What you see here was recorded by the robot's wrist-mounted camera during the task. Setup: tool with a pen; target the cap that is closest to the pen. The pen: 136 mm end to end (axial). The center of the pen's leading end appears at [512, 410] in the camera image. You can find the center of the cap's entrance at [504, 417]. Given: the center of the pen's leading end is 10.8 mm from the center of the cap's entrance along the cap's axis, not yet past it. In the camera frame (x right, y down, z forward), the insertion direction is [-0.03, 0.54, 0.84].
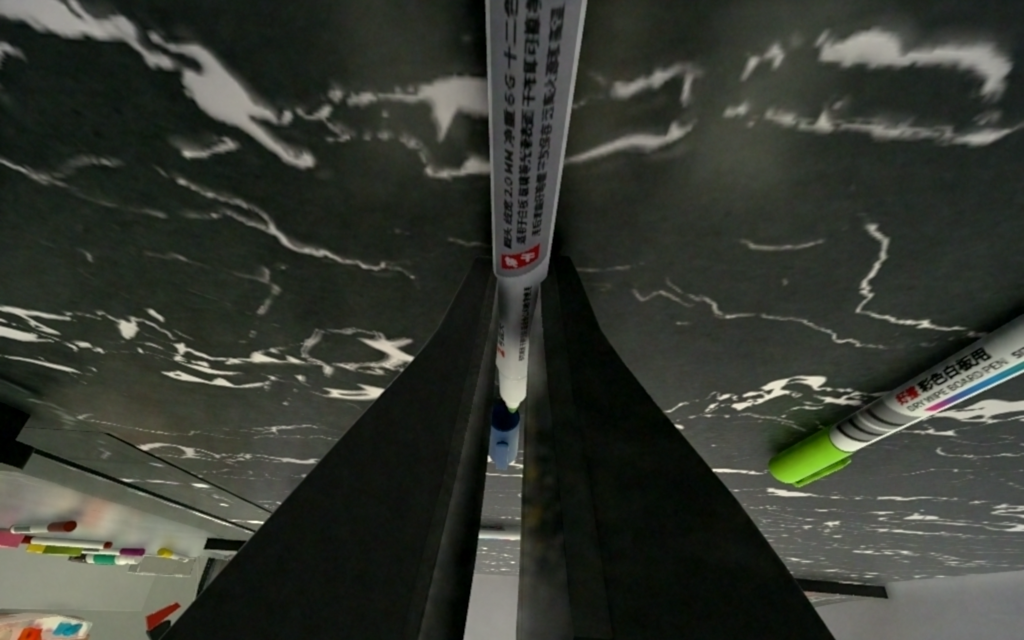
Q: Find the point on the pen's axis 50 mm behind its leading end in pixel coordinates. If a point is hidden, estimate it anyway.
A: [516, 336]
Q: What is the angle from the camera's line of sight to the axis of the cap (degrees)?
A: 20.8°
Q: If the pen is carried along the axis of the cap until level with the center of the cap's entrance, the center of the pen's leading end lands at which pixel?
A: [511, 422]
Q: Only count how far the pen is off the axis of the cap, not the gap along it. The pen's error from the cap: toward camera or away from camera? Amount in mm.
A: Toward camera, 1.8 mm.
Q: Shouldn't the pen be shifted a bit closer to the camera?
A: No
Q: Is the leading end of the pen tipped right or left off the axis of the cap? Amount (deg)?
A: Right, 0.5°
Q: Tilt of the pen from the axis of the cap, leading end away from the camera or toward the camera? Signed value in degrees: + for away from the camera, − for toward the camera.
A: +1.5
